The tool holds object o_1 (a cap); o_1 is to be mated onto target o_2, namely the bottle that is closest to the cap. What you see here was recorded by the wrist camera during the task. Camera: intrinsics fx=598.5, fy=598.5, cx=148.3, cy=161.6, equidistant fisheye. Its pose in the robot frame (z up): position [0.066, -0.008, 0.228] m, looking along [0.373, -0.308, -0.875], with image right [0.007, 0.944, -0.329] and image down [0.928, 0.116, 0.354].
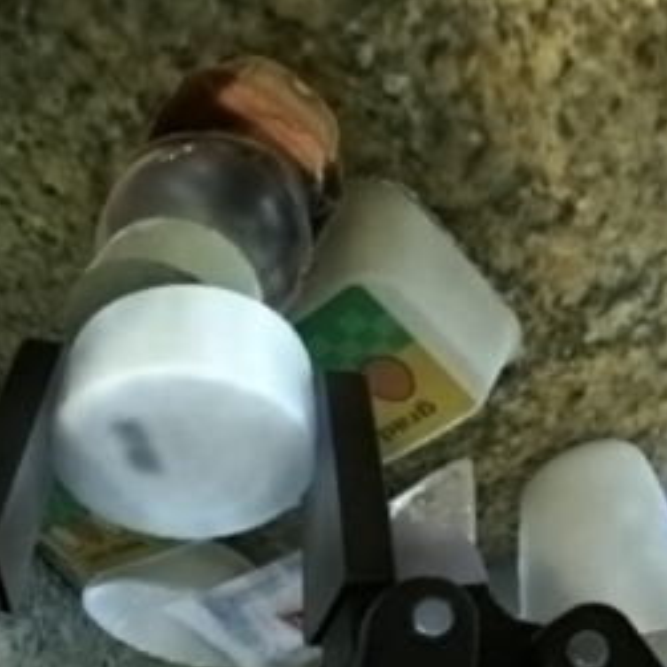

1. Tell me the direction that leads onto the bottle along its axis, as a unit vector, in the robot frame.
[0.00, 0.00, -1.00]
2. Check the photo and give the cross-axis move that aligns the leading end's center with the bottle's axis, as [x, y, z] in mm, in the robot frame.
[0.1, -9.8, 0.0]
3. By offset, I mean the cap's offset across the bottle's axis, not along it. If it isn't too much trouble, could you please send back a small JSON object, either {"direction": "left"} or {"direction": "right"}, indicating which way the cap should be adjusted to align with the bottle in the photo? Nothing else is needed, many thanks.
{"direction": "left"}
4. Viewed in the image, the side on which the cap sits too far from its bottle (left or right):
Right
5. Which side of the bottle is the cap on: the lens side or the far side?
the lens side
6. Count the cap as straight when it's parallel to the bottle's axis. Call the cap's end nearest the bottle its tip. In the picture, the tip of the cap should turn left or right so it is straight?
right
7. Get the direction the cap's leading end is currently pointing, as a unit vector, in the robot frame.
[0.02, -0.23, -0.97]
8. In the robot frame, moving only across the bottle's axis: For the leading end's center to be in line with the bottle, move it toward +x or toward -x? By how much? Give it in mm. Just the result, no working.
0 mm
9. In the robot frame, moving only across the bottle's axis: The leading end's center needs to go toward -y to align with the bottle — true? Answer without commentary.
Yes
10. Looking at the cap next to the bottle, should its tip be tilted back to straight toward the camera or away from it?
Its tip should be tilted back toward the camera.
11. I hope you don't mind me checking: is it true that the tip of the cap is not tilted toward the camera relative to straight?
Yes
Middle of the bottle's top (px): (151, 341)
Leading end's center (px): (188, 384)
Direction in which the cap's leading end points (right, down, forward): [0.11, -0.35, 0.93]
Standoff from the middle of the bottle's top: 10 mm
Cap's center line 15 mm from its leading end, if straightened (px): (160, 448)
